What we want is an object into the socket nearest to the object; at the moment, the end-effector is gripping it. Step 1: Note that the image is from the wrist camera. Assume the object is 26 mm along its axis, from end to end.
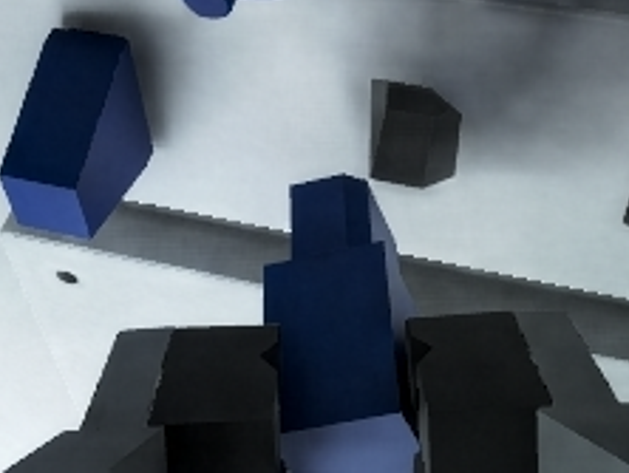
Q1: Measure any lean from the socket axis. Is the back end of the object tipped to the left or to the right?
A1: right
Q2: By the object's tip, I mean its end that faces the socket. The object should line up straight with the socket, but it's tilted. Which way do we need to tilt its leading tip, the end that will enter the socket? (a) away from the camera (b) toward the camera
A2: b
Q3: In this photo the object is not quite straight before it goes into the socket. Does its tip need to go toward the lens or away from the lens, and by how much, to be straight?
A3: Toward the lens, 3°
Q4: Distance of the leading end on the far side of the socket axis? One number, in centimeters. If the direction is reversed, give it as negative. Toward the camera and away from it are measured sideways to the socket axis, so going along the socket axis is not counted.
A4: 0.52
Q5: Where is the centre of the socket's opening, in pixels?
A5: [410, 137]
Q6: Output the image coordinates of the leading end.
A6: [347, 219]
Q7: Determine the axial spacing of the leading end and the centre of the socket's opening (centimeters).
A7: 0.91
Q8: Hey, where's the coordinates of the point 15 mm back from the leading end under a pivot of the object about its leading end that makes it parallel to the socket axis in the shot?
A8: [316, 349]
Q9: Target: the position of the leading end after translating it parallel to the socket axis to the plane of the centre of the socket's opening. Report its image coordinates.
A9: [363, 154]
